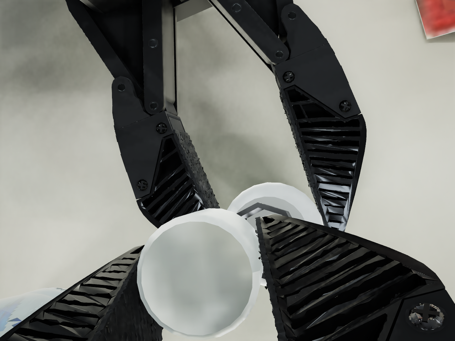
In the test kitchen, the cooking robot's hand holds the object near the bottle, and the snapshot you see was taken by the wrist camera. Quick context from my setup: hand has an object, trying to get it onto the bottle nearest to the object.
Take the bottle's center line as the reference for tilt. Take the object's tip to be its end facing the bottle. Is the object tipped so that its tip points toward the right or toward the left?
Its tip points toward the left.
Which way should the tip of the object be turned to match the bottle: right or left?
Right
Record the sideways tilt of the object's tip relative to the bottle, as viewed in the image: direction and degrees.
Left, 3°
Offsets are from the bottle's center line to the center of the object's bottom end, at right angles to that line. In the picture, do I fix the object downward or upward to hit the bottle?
Fix it upward in the picture.
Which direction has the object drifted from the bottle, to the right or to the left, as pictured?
It has drifted to the left.
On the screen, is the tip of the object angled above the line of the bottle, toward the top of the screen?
Yes
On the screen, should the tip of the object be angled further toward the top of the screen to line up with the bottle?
No
